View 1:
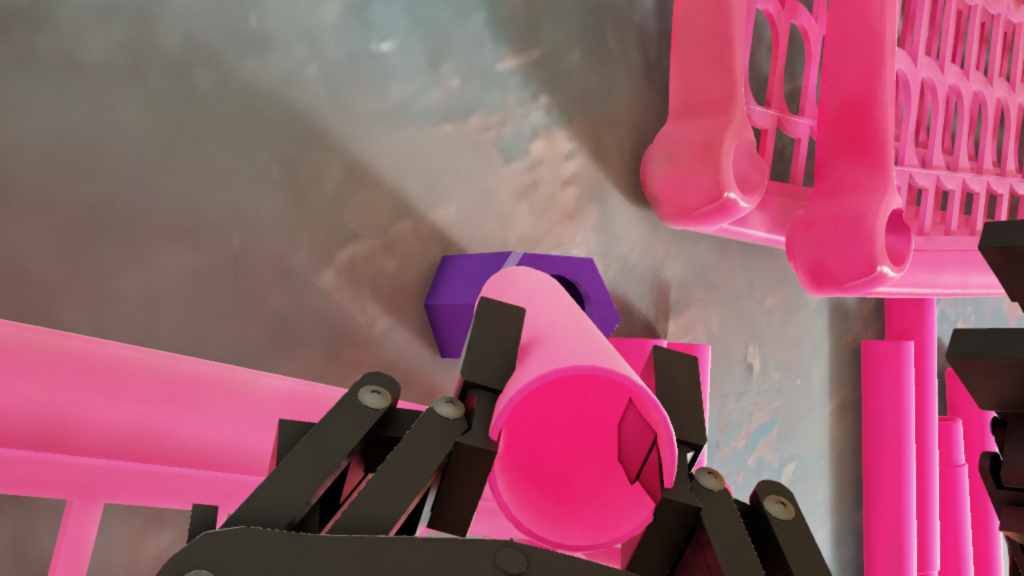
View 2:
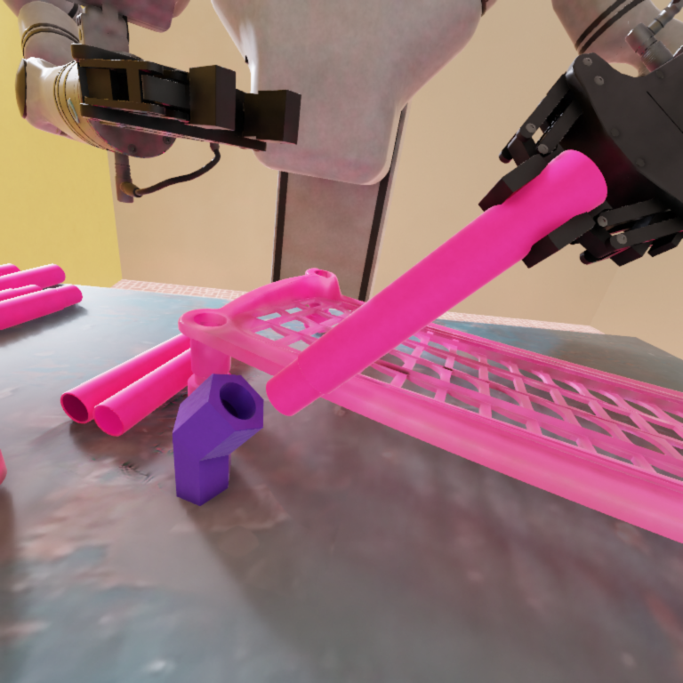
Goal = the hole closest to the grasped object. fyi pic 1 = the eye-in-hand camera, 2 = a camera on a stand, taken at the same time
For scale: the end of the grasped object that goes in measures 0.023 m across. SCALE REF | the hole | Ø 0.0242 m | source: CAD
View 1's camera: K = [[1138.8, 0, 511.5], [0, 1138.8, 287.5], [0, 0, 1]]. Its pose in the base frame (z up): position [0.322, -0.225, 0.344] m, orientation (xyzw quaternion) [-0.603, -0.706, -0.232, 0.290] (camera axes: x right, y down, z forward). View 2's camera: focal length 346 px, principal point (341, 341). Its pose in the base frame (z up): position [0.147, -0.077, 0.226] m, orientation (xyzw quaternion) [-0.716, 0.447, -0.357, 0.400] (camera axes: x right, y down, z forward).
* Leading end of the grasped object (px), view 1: (518, 306)
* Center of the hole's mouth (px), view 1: (554, 314)
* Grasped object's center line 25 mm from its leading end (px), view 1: (523, 318)
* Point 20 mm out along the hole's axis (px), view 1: (564, 319)
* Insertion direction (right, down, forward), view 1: [-0.11, -0.04, 0.99]
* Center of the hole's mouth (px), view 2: (238, 400)
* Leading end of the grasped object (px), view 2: (280, 397)
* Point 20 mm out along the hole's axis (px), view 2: (261, 380)
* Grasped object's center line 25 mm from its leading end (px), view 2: (315, 372)
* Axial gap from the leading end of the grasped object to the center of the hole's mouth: 23.5 mm
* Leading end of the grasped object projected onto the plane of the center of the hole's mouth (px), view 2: (252, 420)
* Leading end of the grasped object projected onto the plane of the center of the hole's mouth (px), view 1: (509, 301)
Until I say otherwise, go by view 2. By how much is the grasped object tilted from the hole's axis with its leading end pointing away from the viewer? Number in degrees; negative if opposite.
-4
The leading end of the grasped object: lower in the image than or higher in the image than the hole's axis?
Lower
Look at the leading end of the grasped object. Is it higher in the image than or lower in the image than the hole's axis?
Lower
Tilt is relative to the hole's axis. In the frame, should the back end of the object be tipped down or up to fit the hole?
up
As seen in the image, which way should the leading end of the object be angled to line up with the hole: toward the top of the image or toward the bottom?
bottom
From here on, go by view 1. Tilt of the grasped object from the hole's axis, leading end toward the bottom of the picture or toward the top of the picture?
Up
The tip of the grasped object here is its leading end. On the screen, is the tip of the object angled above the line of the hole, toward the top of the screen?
Yes
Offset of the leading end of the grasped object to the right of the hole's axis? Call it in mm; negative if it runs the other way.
-13.4
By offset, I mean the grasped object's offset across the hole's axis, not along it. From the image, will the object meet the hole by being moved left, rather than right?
No
